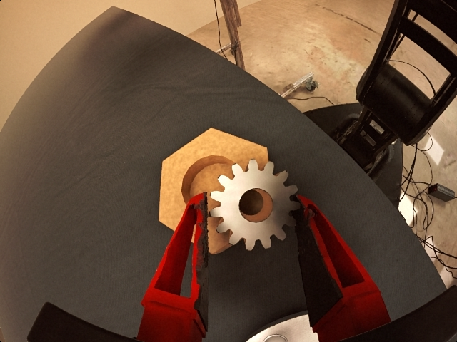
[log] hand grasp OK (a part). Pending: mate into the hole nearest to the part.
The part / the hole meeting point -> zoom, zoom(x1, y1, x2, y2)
zoom(110, 70, 370, 330)
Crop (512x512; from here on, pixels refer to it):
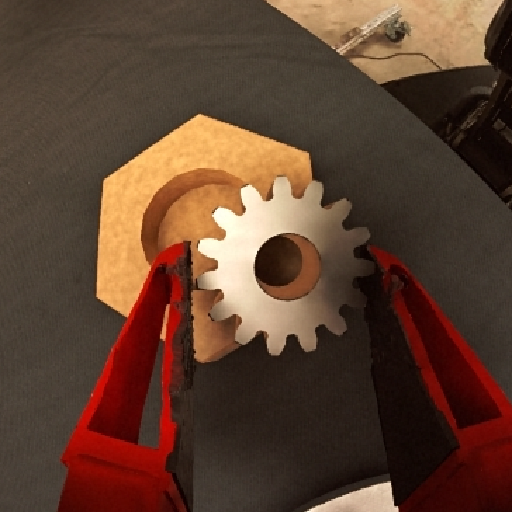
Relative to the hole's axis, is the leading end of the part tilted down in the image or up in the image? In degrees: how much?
Up, 14°
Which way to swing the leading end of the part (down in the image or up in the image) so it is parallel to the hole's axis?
Down
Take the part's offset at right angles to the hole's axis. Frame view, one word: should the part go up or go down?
up
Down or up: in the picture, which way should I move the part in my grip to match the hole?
up
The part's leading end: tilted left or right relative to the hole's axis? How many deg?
Left, 10°
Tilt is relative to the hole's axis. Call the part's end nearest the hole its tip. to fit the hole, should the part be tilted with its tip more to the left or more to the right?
right
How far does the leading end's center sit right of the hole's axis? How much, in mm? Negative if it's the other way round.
26.4
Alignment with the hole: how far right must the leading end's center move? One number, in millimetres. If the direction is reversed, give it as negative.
-26.4
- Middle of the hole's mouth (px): (199, 226)
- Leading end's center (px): (277, 261)
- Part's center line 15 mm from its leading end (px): (282, 264)
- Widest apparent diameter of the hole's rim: 127 px
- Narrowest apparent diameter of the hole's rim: 116 px
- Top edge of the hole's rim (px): (201, 168)
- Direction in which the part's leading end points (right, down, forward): [0.02, 0.11, 0.99]
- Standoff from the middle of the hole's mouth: 7.9 mm
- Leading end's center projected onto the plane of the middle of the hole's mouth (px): (279, 265)
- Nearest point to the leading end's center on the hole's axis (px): (192, 220)
